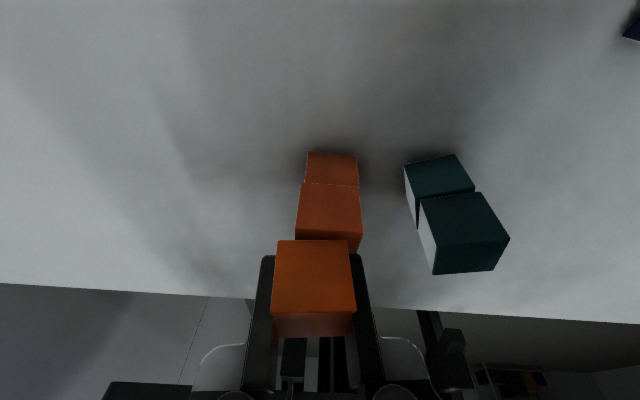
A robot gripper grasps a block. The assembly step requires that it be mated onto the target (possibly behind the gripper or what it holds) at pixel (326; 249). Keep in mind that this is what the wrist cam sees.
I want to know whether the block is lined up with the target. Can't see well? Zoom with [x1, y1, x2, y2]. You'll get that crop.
[210, 170, 400, 360]
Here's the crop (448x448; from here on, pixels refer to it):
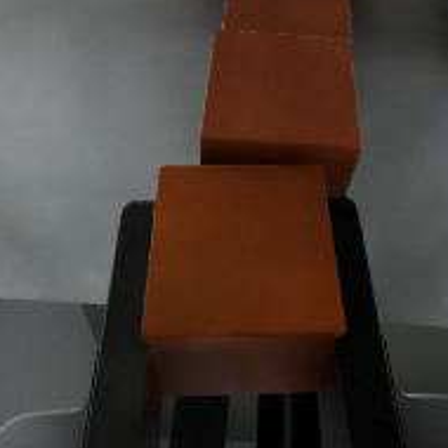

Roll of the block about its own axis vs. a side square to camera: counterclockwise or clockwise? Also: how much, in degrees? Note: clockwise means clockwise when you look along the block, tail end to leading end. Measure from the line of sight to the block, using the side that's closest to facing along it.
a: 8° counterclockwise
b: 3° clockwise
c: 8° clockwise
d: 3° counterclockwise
b

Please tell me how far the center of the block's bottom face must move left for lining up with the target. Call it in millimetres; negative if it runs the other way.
-6

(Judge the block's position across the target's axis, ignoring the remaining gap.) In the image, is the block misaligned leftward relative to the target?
Yes

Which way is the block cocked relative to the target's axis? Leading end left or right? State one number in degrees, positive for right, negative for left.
-5

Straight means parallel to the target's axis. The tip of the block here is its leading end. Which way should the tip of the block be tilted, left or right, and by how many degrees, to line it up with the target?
Right, 5 degrees

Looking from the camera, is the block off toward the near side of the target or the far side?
Far side

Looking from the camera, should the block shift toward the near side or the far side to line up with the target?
Near side

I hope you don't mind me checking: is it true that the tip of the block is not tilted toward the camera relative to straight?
Yes

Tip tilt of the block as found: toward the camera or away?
As found, the tip is tilted 2° away from the camera.

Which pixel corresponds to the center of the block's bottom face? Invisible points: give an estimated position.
(238, 206)

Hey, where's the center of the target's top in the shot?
(274, 187)

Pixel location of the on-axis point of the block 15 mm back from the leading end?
(240, 293)

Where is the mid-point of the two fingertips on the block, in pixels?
(239, 226)

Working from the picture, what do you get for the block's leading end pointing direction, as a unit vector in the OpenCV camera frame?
[-0.05, -0.70, 0.71]

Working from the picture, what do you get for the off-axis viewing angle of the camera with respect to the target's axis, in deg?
58

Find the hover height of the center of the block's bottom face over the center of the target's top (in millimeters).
3

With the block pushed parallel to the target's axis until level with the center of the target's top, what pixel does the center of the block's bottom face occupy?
(239, 193)

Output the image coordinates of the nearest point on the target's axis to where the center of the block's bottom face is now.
(274, 200)

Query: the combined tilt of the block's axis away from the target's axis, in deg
5
